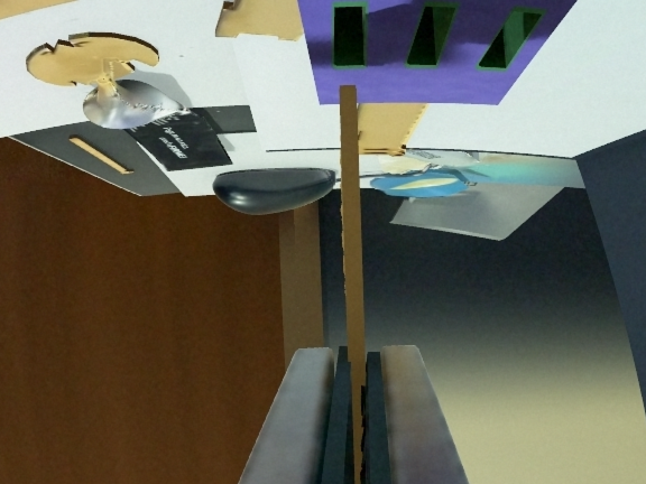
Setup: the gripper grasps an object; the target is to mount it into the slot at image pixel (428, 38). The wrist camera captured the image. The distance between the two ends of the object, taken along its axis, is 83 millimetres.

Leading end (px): (347, 95)
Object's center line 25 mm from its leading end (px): (352, 242)
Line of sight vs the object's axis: 70.4°
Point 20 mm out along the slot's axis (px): (434, 152)
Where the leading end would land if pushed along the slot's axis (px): (346, 48)
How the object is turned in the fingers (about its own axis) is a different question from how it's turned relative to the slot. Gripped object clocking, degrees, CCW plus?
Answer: -1.5°
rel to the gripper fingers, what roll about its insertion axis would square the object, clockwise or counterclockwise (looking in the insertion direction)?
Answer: counterclockwise
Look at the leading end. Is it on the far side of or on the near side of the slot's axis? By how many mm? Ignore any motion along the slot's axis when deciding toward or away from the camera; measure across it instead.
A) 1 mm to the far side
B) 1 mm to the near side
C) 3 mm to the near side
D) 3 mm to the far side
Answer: D
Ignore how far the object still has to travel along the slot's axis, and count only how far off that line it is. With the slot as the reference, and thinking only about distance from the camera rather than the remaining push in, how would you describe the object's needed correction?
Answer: Closer to the camera
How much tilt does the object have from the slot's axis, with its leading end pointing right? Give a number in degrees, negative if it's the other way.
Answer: -0.1
